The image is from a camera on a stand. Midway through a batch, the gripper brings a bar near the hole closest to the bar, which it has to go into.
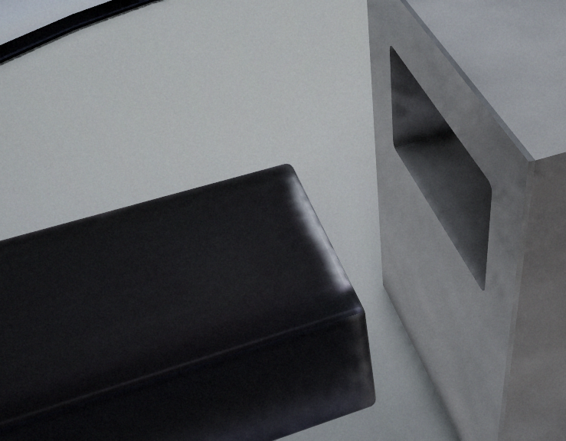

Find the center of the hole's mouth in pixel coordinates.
(434, 162)
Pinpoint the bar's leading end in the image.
(332, 275)
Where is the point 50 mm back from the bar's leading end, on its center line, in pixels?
(26, 370)
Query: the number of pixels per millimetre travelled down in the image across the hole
5.7
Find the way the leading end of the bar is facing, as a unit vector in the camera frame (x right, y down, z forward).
[0.93, -0.28, 0.23]
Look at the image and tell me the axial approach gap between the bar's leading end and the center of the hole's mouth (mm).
22.8 mm
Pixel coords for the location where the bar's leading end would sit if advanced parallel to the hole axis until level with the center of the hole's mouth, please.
(455, 239)
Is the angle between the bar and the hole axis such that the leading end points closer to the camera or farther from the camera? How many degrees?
0°
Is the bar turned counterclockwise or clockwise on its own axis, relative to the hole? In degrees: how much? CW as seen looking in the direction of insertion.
counterclockwise, 4°
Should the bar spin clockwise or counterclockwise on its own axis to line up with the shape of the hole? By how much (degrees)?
clockwise, 4°
